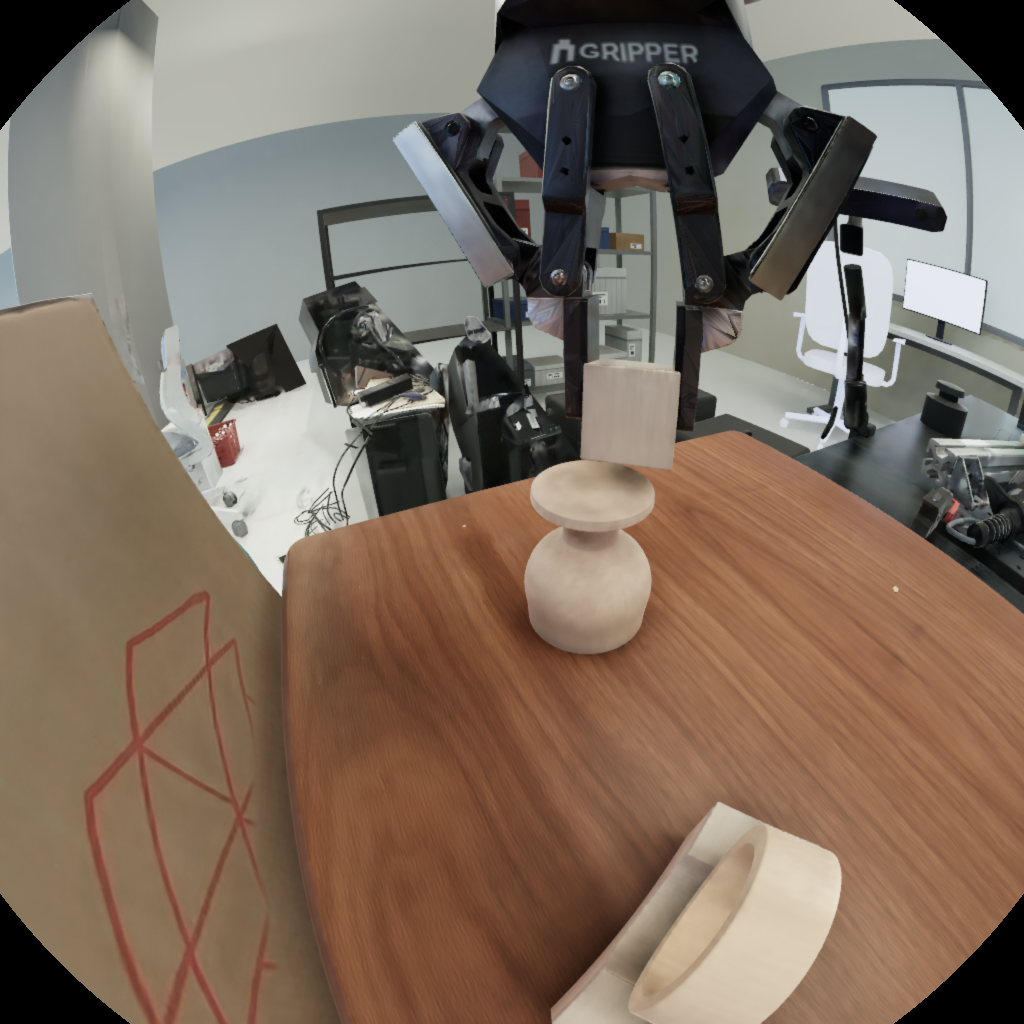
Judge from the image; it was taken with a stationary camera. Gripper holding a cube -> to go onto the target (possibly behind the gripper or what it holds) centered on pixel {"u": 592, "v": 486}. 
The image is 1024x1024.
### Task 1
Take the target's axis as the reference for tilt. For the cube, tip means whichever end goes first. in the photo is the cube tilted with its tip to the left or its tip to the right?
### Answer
left
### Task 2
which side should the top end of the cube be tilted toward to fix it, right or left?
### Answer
left
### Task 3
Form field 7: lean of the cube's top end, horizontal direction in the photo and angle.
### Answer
Right, 2°
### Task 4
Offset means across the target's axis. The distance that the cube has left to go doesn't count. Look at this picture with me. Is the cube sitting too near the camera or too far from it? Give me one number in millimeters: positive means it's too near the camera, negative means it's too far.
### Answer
-8.3 mm
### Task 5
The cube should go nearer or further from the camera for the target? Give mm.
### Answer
Nearer, 8.3 mm.
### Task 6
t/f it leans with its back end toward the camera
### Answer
false
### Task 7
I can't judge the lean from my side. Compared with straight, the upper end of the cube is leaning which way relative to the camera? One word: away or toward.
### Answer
away
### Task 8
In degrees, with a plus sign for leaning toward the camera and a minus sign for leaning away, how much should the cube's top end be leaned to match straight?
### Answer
+9°
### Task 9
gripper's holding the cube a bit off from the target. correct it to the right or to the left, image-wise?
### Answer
to the left
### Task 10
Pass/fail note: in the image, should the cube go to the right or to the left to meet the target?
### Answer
To the left
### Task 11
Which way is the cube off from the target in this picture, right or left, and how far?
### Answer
Right, 11.6 mm
